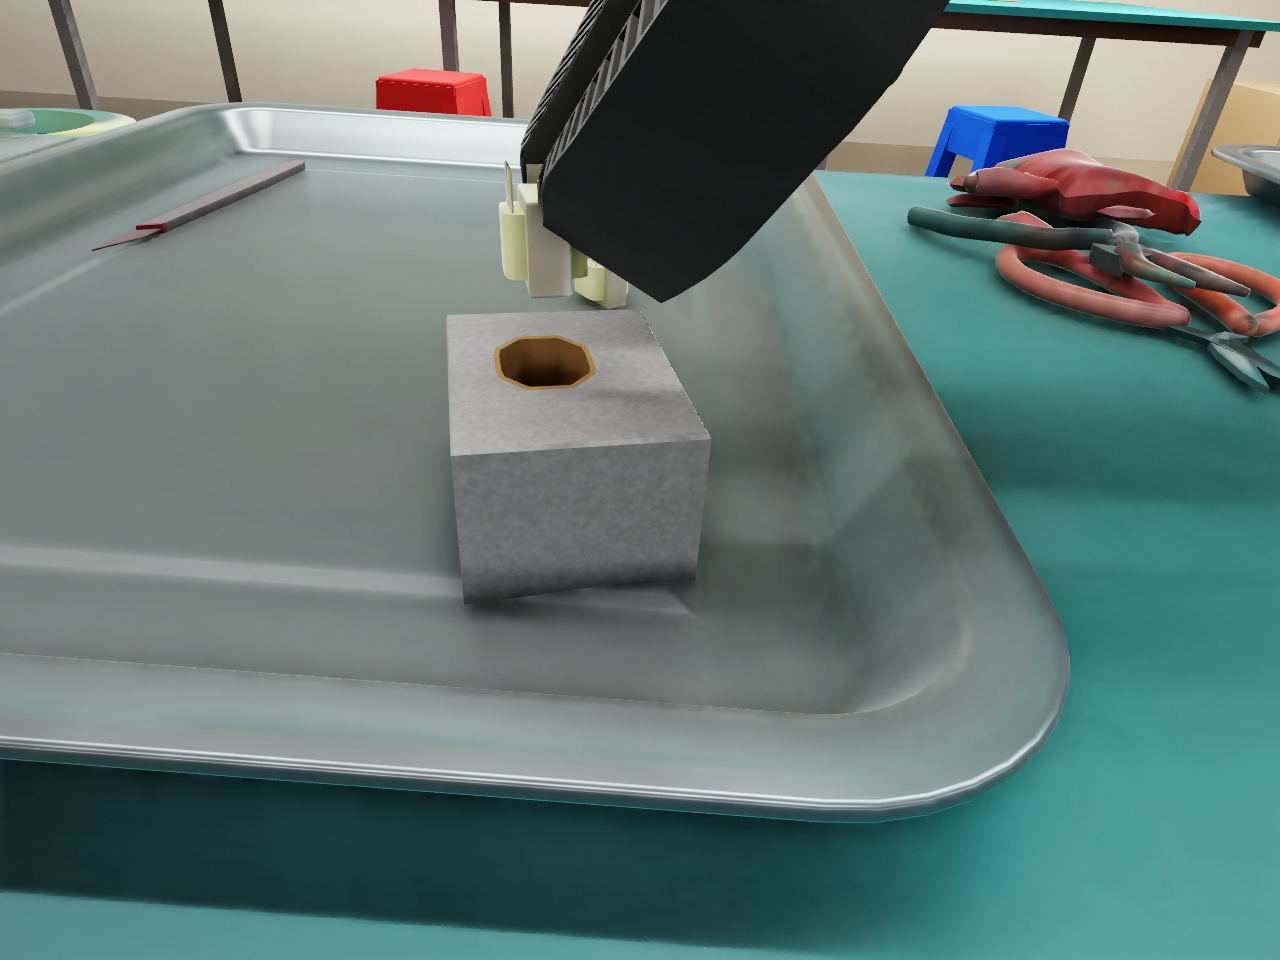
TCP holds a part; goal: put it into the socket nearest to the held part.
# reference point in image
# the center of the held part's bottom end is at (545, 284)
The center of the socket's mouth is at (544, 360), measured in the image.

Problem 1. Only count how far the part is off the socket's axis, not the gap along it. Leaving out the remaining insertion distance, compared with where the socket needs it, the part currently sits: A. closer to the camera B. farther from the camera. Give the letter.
A
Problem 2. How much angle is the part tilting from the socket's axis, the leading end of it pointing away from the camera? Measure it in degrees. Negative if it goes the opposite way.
-5
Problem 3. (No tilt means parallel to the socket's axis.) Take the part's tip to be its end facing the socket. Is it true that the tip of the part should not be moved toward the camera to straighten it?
Yes
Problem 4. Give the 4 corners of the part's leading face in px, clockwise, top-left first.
(520, 271), (558, 270), (572, 298), (529, 299)
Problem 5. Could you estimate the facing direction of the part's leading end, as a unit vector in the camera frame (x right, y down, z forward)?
[-0.02, 0.88, 0.48]
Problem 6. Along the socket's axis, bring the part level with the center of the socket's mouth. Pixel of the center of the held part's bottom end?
(546, 364)
